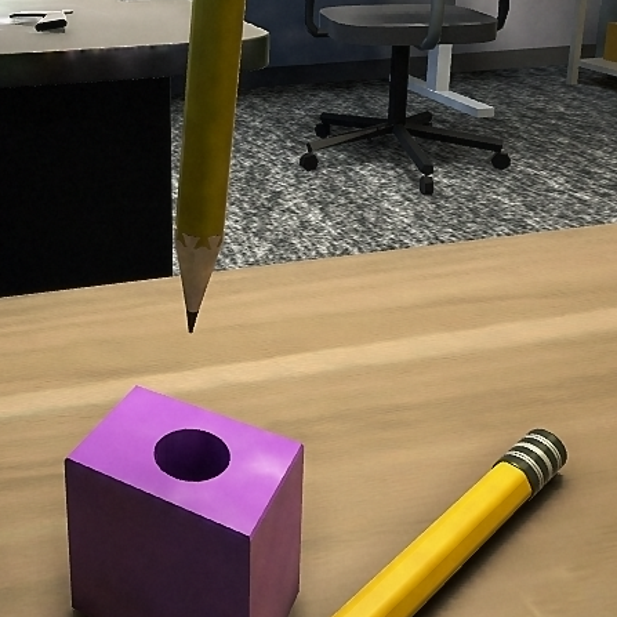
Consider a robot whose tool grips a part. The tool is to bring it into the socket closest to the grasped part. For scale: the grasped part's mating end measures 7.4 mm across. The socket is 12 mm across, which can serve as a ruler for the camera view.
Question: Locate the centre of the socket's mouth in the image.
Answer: x=191, y=454
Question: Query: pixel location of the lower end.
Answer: x=190, y=332
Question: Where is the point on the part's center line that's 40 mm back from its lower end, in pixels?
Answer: x=212, y=79
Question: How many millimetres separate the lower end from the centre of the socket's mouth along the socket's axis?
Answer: 19.7 mm
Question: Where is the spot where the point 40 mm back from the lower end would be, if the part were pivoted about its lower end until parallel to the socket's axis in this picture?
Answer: x=188, y=79
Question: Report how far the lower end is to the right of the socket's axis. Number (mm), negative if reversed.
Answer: -0.1
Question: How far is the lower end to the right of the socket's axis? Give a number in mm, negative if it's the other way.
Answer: -0.1
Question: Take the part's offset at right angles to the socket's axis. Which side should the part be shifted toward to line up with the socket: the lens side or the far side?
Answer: the lens side
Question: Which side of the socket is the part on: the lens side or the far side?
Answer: the far side
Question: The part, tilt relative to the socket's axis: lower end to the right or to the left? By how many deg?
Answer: left, 5°
